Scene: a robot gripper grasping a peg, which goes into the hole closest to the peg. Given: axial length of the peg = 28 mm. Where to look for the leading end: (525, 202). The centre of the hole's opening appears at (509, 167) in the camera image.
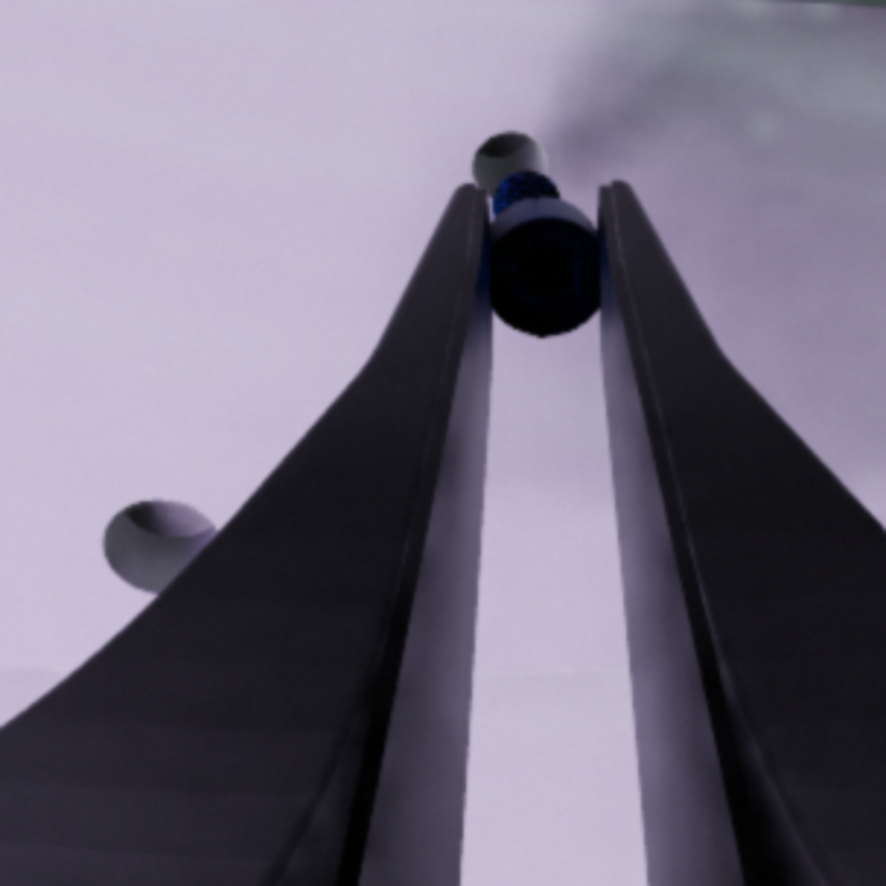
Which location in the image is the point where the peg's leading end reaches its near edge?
(516, 170)
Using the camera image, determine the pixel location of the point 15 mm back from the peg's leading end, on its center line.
(536, 240)
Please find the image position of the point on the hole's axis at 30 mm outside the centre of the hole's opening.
(542, 281)
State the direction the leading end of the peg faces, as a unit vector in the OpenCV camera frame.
[-0.05, -0.31, 0.95]
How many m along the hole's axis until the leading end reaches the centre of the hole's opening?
0.010 m
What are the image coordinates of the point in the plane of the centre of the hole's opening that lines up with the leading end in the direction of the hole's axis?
(515, 167)
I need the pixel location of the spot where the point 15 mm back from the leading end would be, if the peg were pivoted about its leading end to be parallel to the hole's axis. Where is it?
(543, 261)
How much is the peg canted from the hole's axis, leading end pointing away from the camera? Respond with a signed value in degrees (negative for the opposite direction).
10
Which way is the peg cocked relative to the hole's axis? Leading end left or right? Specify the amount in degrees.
0 deg
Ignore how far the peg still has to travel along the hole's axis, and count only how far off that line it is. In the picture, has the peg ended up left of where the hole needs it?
No
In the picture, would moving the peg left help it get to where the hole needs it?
Yes
